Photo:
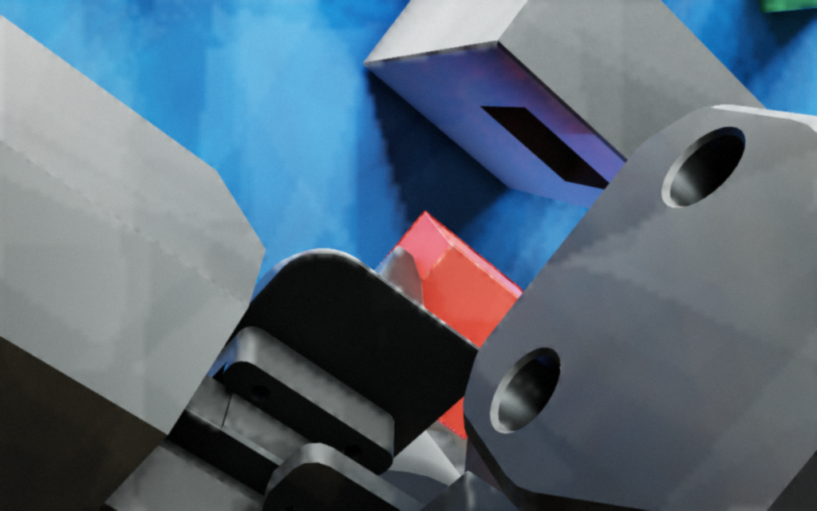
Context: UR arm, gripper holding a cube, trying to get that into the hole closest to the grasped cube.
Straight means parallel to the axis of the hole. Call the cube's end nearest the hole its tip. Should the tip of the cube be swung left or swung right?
It should be swung left.
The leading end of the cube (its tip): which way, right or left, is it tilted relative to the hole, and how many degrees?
Right, 3.5°
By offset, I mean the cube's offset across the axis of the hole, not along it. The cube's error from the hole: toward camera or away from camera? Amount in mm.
Toward camera, 21 mm.
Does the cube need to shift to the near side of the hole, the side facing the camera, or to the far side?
far
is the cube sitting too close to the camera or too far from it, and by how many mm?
too close to the camera, 21 mm
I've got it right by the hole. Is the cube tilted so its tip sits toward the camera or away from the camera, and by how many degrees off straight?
Tip toward the camera, 7.5°
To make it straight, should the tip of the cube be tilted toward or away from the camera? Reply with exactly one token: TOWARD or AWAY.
AWAY
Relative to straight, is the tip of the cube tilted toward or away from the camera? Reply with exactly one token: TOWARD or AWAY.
TOWARD
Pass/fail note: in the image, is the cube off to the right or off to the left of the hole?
Off to the right
